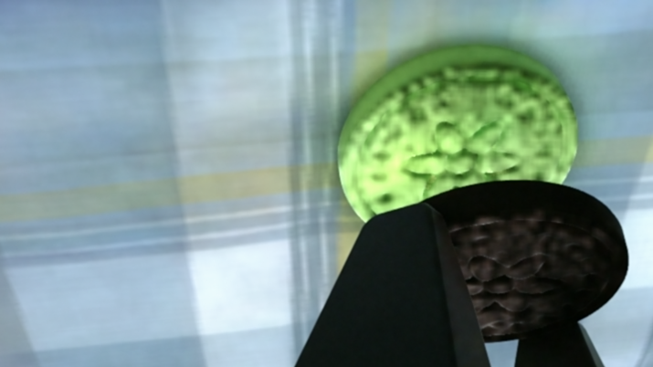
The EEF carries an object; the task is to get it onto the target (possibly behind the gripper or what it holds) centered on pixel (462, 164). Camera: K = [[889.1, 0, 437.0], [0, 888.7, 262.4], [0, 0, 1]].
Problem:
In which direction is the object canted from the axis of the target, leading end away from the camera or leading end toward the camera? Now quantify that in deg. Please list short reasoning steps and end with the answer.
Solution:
Leading end at [496, 253]
10 mm back along its center line: [505, 309]
If it were straight, that would be at [511, 301]
The difference has a component of 7.3 px away from the camera
At about 3.95 px/mm, that's 7.3 / 3.95 = 1.8 mm
Its rear end leans asin(1.8 / 10) = 10° that way, so its leading end points toward the camera
=> toward, 10°
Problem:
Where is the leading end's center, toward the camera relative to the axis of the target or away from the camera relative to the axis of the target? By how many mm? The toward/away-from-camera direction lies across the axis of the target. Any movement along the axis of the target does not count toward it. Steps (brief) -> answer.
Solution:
Leading end at [496, 253], target at [462, 164]
Gap along the axis ≈ 25.8 mm
Pushed straight on, it lands at [461, 149]
Its miss has a component of 15.2 px toward the camera
Scale that way ≈ 4.08 px/mm
Offset = 15.2 / 4.08 = 3.7 mm
=> toward, 3.7 mm
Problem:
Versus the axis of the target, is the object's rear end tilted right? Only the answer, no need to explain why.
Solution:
no
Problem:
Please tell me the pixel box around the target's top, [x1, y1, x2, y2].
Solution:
[342, 63, 578, 247]
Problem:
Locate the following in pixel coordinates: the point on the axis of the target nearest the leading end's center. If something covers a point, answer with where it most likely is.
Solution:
[496, 269]
